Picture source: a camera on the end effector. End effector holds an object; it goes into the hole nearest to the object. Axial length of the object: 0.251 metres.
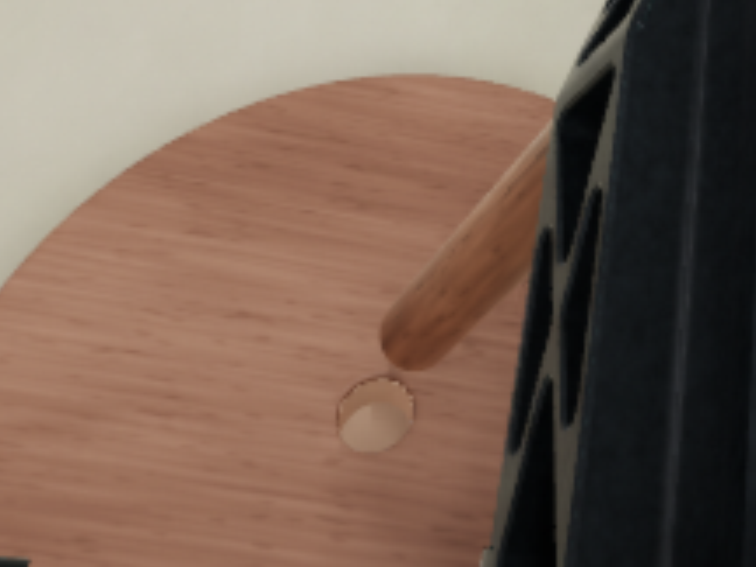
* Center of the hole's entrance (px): (375, 413)
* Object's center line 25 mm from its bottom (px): (463, 283)
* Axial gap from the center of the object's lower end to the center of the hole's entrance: 33.1 mm
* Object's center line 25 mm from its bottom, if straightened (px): (418, 251)
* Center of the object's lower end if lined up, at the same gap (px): (375, 319)
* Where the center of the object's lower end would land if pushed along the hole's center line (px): (412, 425)
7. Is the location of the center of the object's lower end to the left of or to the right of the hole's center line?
Right
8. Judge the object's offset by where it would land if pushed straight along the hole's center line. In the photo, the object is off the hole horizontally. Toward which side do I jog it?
The left side
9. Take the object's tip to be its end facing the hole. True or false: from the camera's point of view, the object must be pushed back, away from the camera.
True
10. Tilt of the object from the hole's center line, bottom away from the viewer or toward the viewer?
Away
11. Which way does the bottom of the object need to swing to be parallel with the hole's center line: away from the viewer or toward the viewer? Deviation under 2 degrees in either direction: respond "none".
Toward
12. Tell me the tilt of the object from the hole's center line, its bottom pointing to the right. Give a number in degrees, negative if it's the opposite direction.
-15
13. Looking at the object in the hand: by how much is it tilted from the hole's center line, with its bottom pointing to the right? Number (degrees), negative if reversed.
-15
